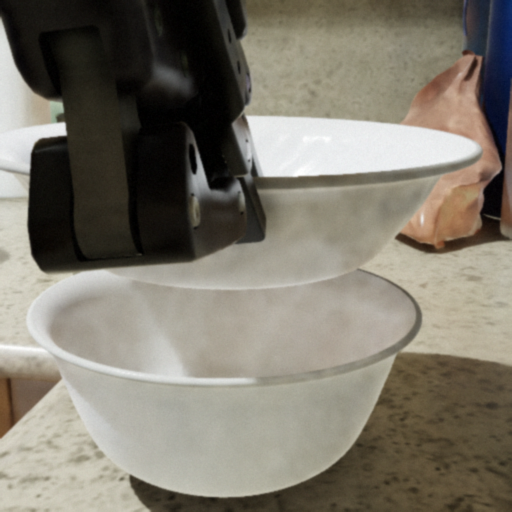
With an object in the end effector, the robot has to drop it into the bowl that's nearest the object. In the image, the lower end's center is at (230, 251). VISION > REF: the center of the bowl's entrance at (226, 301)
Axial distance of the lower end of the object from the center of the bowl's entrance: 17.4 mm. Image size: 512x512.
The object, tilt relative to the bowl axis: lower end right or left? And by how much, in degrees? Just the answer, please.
0°
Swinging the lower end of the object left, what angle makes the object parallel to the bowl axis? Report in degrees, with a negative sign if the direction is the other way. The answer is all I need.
0
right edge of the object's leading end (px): (367, 251)
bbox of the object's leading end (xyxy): [89, 221, 369, 293]
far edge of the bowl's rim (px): (226, 252)
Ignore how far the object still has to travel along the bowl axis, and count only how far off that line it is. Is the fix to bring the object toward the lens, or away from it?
Toward the lens, 8.6 mm.
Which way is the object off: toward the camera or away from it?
Away from the camera, 8.6 mm.
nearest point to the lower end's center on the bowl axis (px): (226, 257)
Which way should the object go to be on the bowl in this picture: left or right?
left
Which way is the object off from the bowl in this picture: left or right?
right
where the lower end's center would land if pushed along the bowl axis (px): (230, 294)
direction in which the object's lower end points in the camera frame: [-0.01, 0.97, 0.26]
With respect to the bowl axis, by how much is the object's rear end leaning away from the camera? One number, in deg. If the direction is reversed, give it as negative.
1
